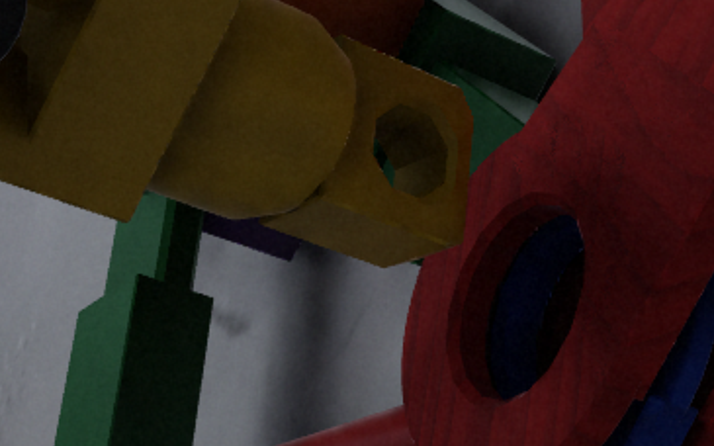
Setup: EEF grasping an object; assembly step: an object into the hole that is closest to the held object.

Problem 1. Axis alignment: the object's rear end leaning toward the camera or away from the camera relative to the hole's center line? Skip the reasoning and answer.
Toward
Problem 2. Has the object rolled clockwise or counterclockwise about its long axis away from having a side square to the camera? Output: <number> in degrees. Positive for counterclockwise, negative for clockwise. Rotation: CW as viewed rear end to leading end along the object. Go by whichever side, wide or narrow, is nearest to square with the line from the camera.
28
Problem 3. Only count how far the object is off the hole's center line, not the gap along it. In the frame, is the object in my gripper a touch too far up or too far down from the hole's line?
up
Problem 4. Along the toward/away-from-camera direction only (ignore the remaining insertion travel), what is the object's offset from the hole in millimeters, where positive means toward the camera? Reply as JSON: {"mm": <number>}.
{"mm": -1.1}
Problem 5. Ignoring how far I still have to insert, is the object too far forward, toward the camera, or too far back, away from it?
It's too far back.
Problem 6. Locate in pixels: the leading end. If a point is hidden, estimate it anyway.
(448, 188)
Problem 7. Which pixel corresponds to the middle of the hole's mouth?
(513, 297)
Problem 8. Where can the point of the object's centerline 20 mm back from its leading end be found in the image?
(260, 113)
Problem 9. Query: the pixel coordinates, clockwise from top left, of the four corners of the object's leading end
(428, 130), (481, 107), (469, 249), (414, 268)
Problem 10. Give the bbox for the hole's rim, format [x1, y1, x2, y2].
[450, 198, 580, 400]
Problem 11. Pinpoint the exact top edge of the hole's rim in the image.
(550, 198)
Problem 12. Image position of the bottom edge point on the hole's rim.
(475, 397)
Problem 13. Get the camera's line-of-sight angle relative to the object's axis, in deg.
56
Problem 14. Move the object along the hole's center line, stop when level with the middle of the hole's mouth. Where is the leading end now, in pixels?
(534, 222)
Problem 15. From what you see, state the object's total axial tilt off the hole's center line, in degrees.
4
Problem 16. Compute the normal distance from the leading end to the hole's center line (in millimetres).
7.2
